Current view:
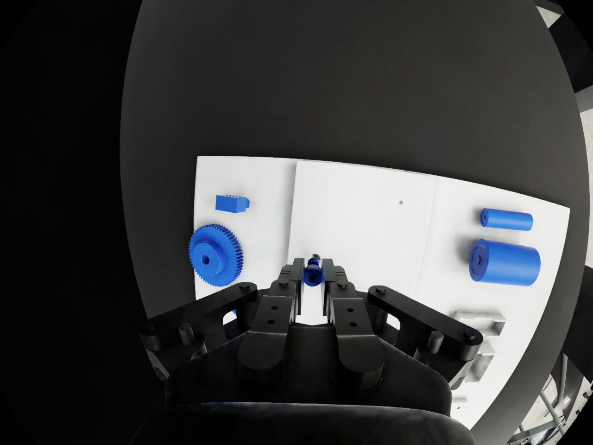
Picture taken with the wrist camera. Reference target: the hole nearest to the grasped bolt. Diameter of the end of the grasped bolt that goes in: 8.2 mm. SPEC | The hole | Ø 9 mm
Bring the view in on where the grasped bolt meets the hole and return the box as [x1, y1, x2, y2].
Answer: [260, 230, 360, 330]
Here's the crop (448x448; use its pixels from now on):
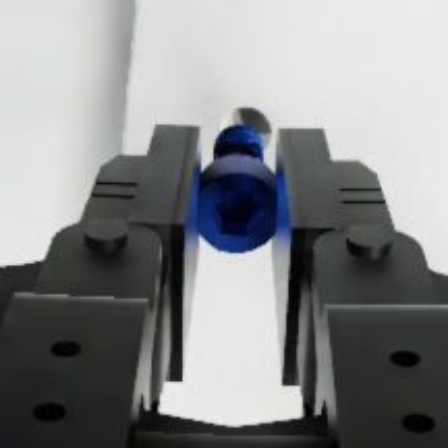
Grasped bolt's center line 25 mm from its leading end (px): (237, 205)
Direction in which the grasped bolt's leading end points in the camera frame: [0.08, -0.18, 0.98]
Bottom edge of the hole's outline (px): (245, 156)
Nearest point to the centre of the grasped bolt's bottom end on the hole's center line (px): (234, 146)
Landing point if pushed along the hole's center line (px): (249, 132)
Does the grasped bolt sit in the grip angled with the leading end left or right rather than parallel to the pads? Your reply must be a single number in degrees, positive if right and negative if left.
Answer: 0
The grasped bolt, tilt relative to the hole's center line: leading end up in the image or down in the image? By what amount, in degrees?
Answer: Up, 2°
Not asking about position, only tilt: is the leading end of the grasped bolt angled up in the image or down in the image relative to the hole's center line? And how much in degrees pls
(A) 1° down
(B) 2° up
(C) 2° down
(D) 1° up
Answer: B
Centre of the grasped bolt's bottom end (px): (238, 146)
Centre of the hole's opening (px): (245, 132)
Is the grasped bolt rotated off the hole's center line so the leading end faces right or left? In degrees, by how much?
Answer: Left, 13°
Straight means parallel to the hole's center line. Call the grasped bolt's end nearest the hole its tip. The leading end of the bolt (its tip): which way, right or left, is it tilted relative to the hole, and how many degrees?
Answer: Left, 13°
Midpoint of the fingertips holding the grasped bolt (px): (236, 206)
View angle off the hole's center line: 21°
